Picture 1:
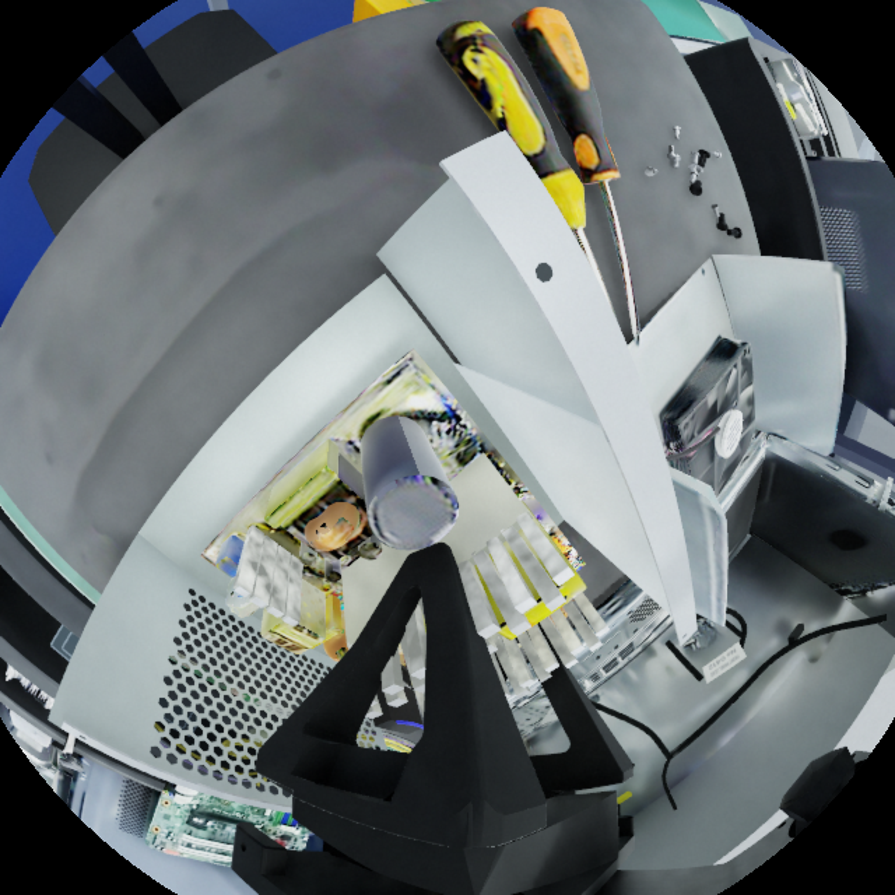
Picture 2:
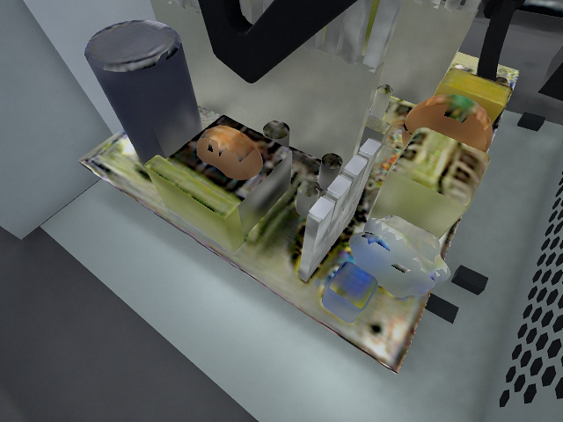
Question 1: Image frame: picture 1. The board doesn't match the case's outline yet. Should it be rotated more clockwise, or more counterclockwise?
It should be rotated more clockwise.

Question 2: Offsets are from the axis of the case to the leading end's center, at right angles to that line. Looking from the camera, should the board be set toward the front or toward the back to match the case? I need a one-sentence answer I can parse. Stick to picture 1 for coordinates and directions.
It should be set toward the front.

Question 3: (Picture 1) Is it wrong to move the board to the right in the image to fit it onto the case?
Yes

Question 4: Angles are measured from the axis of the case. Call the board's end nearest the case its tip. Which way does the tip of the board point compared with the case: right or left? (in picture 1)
Right

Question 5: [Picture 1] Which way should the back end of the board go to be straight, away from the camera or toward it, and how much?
Toward the camera, 4 degrees.
